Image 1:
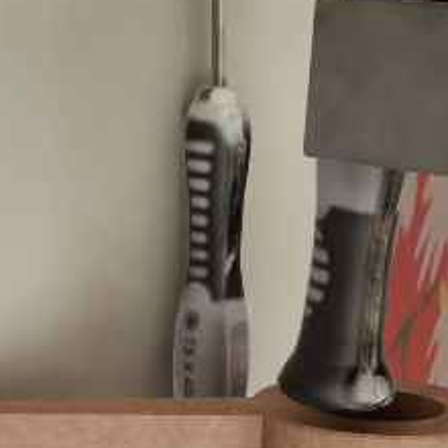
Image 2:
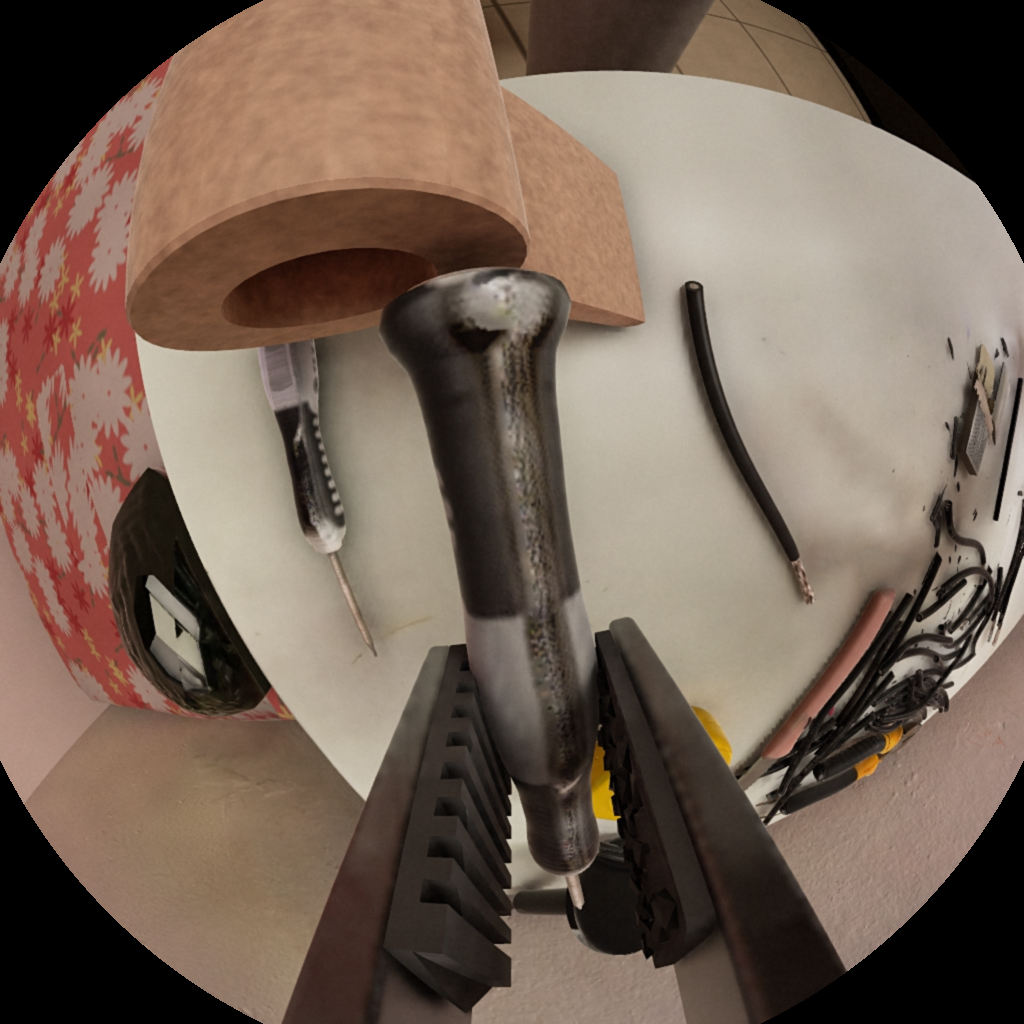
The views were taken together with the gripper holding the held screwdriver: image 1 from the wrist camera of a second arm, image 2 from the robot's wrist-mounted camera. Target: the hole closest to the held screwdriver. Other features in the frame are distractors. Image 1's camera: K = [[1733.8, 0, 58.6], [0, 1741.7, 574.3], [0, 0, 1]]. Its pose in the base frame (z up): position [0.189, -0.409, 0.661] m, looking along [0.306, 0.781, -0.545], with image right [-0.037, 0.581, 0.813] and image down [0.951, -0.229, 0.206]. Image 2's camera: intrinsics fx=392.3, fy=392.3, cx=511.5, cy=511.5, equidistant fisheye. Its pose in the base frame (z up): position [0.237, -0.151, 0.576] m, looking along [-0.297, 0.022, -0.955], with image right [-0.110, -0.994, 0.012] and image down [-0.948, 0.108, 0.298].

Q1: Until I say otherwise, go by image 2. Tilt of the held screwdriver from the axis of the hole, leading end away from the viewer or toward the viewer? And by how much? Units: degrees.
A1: Away, 4°
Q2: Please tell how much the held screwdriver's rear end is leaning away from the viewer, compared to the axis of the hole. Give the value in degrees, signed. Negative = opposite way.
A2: -4
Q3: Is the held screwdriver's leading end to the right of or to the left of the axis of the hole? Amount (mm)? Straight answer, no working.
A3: Right, 15.0 mm
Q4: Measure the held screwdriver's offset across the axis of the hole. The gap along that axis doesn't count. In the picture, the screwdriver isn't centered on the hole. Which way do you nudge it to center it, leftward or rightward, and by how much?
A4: Leftward, 15.0 mm
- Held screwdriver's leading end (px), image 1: [334, 399]
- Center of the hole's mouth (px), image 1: [376, 404]
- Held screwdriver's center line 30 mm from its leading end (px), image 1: [355, 219]
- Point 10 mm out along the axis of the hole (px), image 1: [380, 348]
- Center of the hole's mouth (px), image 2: [329, 294]
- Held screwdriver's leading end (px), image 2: [471, 294]
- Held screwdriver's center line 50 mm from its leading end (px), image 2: [541, 703]
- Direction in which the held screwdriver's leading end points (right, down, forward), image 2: [-0.16, -0.96, -0.24]
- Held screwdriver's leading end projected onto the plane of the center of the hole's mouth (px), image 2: [466, 264]
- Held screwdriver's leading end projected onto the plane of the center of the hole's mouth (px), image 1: [332, 420]
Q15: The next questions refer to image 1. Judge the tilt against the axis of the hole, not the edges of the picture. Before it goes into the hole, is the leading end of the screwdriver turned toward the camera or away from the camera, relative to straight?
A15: away
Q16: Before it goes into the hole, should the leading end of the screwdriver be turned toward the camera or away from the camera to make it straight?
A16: toward
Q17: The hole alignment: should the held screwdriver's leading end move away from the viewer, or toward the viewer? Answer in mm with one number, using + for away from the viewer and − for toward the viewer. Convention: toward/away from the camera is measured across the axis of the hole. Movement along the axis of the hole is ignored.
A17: 13.5
